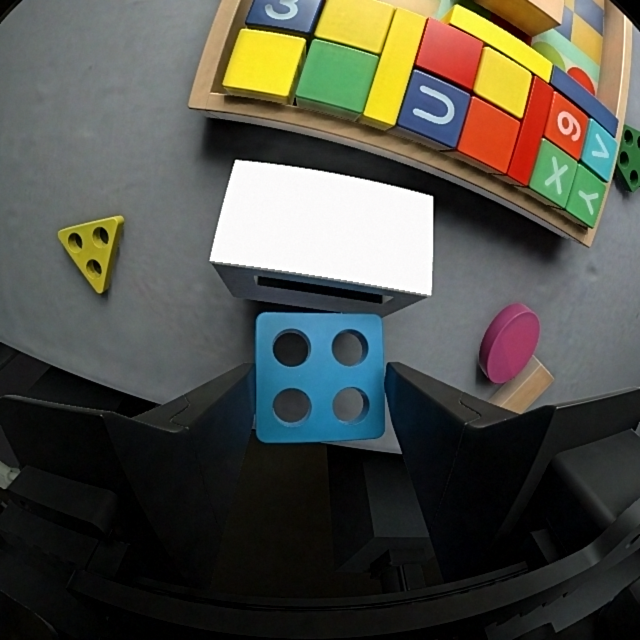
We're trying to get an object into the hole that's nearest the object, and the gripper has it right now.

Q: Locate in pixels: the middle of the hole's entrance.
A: (322, 290)

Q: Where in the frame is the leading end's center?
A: (319, 315)

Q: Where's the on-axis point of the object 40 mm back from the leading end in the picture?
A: (320, 428)

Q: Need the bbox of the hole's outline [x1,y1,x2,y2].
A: [253, 275, 394, 304]

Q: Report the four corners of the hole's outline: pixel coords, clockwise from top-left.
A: (253, 275), (394, 297), (382, 304), (256, 285)

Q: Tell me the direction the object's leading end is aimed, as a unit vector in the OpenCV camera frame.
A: [-0.01, -0.98, 0.18]

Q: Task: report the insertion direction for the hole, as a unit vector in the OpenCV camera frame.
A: [0.12, -0.98, 0.15]

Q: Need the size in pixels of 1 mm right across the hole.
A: 2.8

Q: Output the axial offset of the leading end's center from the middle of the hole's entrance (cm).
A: 0.9 cm

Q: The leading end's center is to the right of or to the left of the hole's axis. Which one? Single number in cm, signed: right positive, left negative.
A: 0.0

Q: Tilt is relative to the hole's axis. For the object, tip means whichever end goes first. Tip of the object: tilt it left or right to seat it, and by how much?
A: Right by 8°

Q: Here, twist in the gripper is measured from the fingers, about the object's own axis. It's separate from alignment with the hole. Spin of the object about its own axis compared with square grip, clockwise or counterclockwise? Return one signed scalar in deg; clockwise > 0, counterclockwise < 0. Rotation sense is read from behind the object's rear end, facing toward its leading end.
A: 6

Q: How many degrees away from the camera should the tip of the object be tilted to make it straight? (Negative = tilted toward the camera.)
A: -2°

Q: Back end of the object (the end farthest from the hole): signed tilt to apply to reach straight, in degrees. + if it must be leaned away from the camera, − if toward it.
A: 2°
